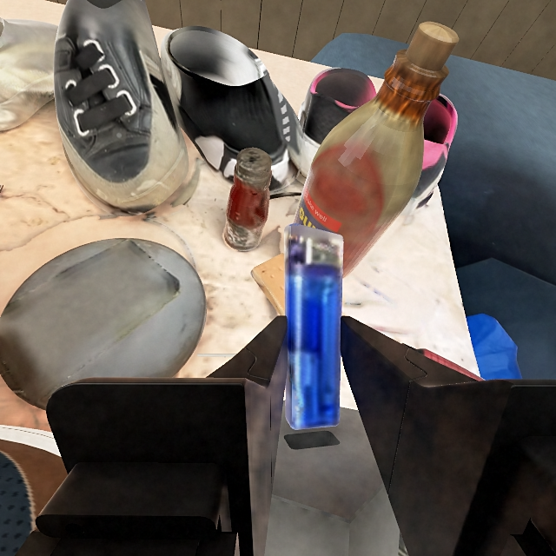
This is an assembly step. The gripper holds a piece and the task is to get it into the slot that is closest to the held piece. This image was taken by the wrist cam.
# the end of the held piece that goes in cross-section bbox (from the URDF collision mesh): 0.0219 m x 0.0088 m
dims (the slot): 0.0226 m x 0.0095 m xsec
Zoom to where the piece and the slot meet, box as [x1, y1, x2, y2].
[200, 220, 460, 480]
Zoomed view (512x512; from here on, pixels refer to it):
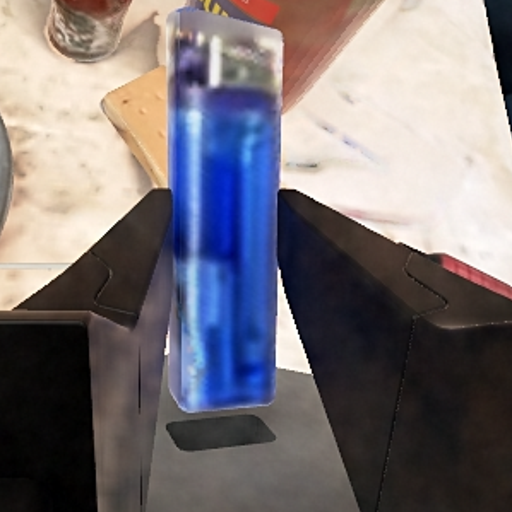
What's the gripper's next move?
Turn the piece 2 degrees anticlockwise, as seen from its rear end. Then slide it straight in.
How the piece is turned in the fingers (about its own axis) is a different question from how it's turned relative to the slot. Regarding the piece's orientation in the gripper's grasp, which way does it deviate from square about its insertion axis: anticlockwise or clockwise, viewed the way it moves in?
Anticlockwise
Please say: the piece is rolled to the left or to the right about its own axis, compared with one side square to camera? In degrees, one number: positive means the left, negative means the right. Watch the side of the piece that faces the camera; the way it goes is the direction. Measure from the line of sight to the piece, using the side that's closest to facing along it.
-16
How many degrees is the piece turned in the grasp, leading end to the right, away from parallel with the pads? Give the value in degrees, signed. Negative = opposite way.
0
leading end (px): (221, 400)
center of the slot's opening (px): (220, 431)
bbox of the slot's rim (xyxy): [165, 414, 276, 451]
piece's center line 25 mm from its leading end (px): (222, 286)
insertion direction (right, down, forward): [-0.03, 1.00, 0.08]
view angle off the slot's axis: 55 degrees
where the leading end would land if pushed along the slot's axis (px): (220, 433)
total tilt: 2 degrees
